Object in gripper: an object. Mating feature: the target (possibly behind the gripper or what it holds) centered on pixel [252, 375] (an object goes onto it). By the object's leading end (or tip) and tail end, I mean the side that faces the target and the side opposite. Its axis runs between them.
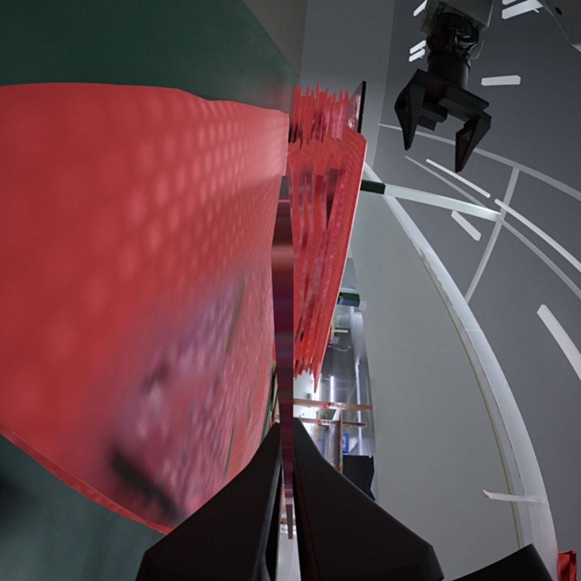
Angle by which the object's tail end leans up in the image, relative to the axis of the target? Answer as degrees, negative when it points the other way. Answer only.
+8
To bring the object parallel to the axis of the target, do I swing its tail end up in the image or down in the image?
down
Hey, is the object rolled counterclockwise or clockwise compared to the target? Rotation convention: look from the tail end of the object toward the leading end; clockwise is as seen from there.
clockwise
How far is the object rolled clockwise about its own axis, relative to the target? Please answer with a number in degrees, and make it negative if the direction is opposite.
+4
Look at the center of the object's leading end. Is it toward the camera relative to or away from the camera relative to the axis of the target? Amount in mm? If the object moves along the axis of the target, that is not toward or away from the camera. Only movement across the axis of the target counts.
Hard to tell from this view: somewhere between 5.0 mm toward and 15.0 mm away. I'd look again from closer, or from another side.
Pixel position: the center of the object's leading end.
(284, 385)
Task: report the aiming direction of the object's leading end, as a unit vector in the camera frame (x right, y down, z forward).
[-1.00, 0.01, -0.01]
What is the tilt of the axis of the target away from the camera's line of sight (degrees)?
83°
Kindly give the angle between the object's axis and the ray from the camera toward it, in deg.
89°
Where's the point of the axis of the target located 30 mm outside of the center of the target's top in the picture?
(301, 382)
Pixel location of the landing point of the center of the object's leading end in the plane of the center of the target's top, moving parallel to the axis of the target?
(253, 380)
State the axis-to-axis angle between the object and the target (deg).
8°
